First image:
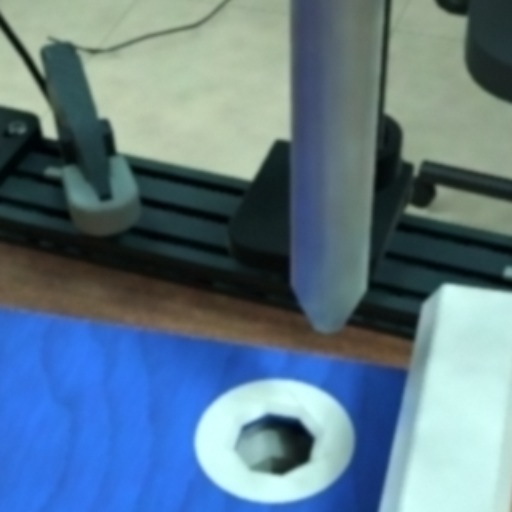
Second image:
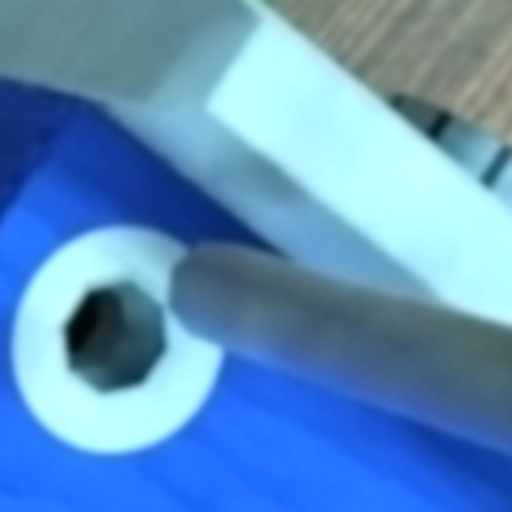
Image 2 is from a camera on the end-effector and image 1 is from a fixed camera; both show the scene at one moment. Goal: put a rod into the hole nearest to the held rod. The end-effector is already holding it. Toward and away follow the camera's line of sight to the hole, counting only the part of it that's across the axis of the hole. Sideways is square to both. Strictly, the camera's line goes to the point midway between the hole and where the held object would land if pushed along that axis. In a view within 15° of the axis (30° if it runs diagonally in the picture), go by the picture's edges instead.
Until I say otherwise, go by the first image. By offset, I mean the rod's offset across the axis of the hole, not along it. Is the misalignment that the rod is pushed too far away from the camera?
Yes

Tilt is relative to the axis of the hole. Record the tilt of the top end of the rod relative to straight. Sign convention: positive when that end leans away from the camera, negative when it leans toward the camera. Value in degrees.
2°
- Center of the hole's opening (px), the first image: [275, 438]
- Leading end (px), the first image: [327, 324]
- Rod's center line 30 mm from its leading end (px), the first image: [335, 52]
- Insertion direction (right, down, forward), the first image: [0.02, 0.62, 0.79]
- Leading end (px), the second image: [187, 282]
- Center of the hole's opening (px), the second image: [120, 339]
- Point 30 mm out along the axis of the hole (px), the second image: [285, 406]
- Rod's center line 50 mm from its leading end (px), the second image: [502, 385]
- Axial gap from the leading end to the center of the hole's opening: 14.5 mm
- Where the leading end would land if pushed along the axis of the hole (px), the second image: [112, 256]
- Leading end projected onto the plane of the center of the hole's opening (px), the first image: [325, 415]

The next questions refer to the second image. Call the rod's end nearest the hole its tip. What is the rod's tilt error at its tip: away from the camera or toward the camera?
The tip is off by 2° away from the camera.
